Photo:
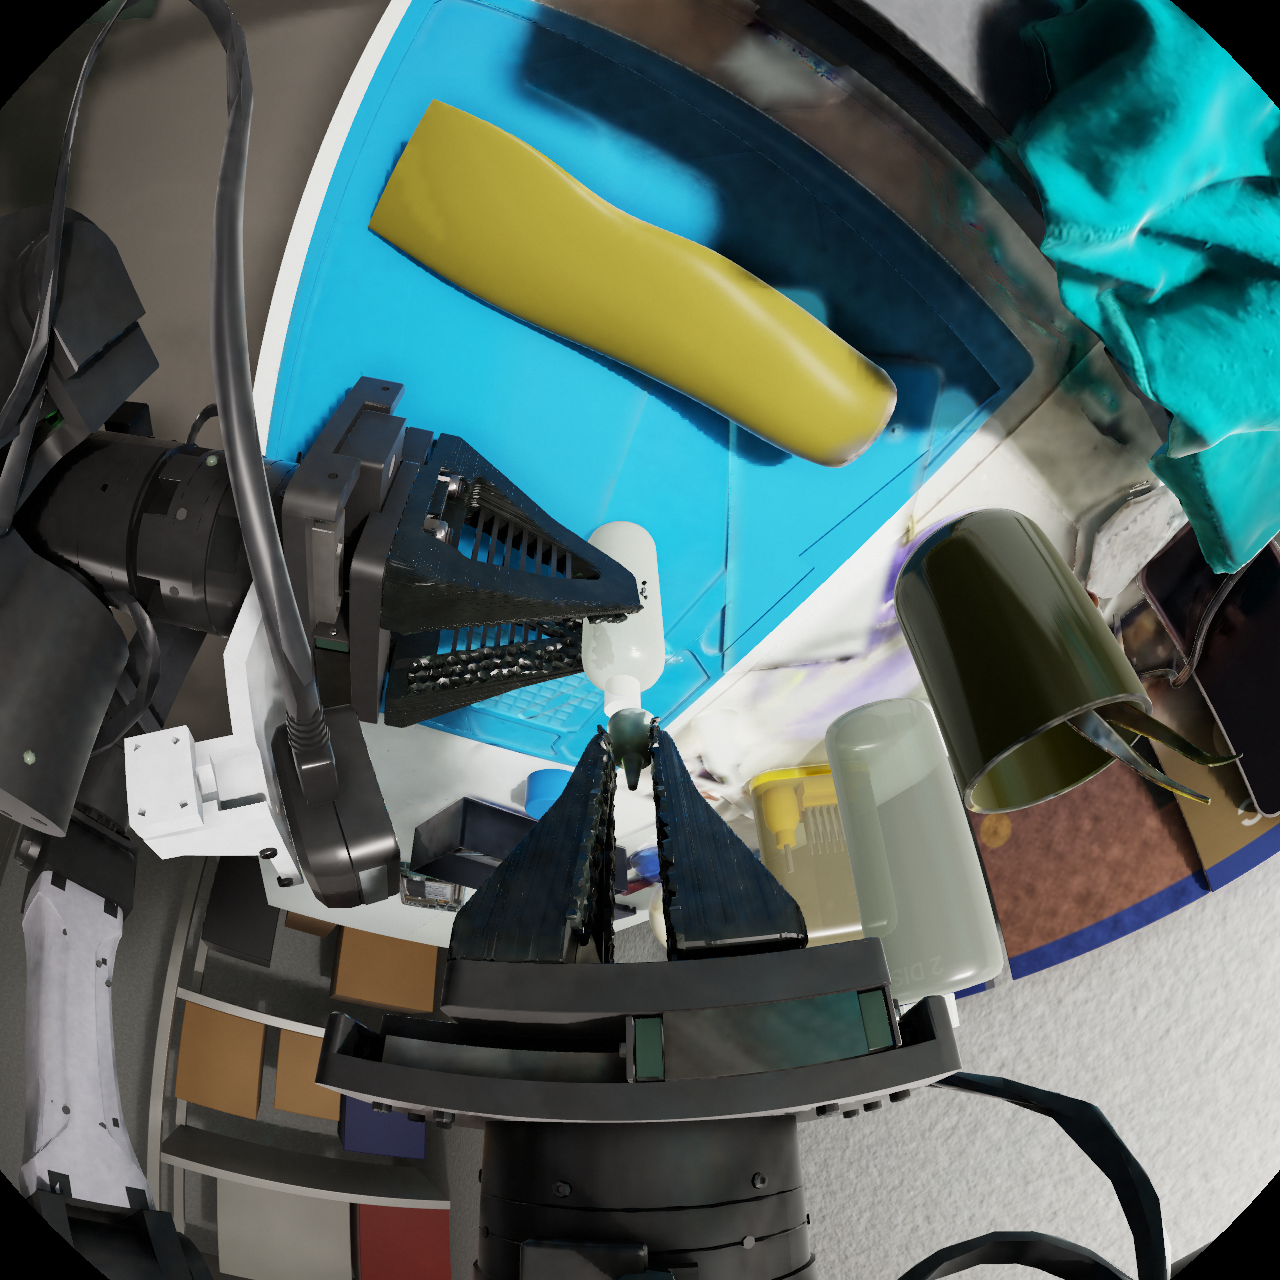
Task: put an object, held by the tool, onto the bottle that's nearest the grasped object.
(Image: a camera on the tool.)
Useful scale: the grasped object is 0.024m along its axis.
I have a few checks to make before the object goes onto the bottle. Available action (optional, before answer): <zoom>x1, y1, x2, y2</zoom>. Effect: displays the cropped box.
<zoom>550, 650, 730, 830</zoom>
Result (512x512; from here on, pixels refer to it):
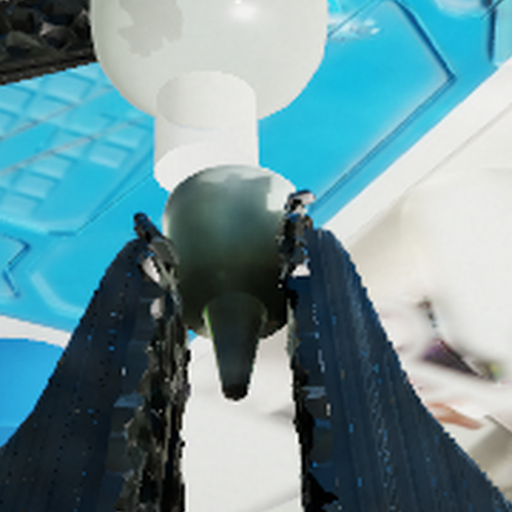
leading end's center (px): (234, 217)
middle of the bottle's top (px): (206, 172)
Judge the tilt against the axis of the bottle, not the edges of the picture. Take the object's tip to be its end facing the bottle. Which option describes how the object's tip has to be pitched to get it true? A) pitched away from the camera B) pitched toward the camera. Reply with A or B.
B
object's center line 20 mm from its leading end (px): (236, 361)
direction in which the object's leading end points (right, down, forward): [-0.02, -0.56, 0.83]
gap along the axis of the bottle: 5 mm
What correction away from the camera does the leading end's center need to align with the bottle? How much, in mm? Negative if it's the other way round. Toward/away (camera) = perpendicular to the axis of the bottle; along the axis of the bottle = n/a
-1
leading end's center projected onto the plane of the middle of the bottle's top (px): (233, 174)
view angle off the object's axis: 43°
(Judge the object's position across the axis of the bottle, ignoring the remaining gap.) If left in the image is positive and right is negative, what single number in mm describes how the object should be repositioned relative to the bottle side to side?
+3 mm
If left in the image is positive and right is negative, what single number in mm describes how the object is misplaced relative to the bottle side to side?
-3 mm
